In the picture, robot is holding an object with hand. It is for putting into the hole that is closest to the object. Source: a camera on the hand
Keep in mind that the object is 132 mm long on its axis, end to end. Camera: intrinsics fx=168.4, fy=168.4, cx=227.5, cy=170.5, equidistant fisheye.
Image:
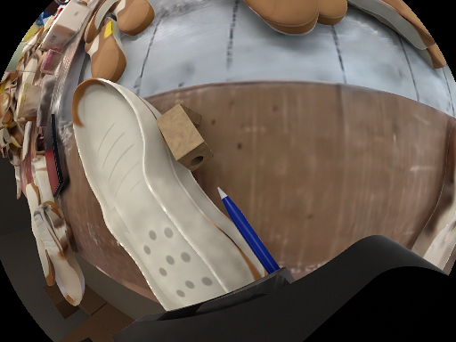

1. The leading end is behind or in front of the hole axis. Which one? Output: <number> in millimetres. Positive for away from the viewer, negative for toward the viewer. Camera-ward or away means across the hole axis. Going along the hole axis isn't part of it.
1.9
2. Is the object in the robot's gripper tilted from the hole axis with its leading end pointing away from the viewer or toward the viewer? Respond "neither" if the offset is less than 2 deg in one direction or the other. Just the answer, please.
neither
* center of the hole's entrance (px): x=196, y=160
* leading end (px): x=218, y=187
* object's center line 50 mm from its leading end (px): x=262, y=254
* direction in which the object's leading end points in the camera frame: [-0.54, -0.78, 0.31]
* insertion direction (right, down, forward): [-0.54, -0.79, 0.30]
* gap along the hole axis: 22.6 mm
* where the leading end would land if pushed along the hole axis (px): x=200, y=160
